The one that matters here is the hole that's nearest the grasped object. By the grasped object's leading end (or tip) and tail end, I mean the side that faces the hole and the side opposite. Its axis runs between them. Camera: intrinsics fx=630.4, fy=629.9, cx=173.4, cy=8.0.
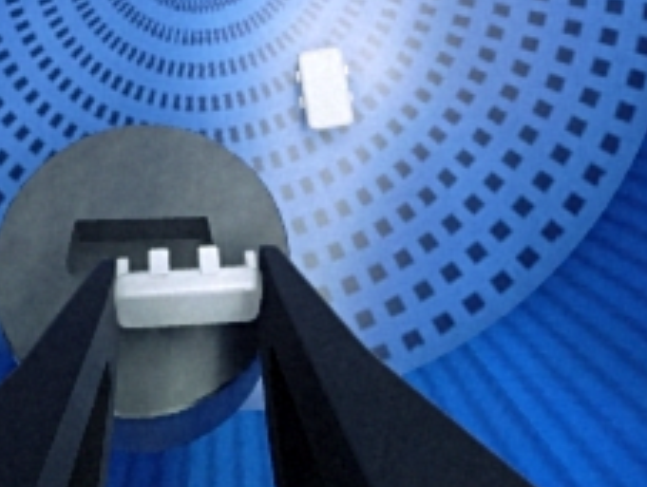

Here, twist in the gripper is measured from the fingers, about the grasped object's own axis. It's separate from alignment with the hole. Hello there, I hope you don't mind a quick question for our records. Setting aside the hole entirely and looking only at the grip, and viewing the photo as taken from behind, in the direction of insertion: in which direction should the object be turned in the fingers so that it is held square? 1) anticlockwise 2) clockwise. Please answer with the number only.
2

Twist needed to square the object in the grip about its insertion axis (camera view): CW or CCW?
CW

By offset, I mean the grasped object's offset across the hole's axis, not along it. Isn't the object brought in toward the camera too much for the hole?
Yes

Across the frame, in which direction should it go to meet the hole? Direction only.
left
